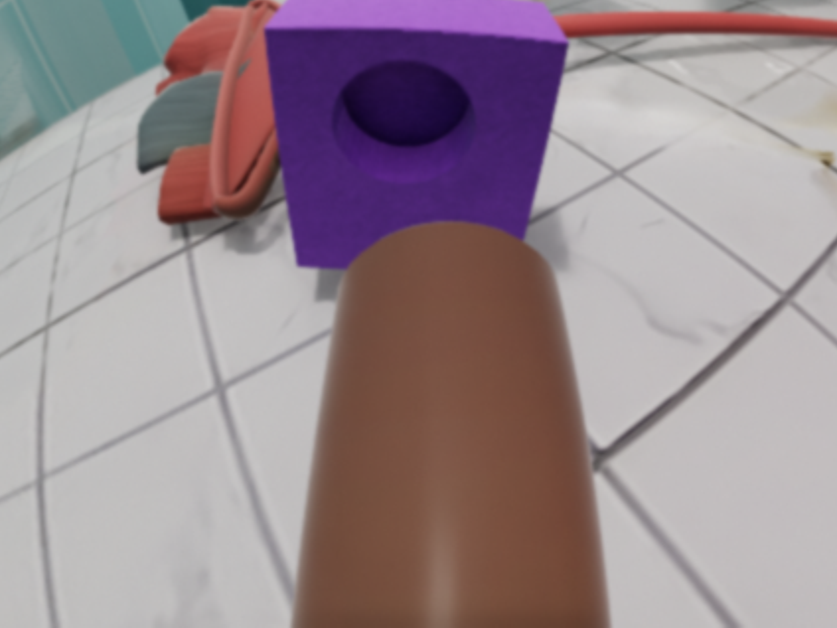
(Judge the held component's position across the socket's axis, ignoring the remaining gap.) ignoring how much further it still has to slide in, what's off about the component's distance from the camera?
it's too close
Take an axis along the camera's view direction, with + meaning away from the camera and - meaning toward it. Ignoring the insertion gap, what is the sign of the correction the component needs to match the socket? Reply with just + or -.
+
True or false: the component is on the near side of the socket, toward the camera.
True
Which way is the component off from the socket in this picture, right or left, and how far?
Right, 17 mm
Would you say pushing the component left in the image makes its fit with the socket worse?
No
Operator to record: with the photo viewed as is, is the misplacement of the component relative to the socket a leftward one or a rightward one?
Rightward
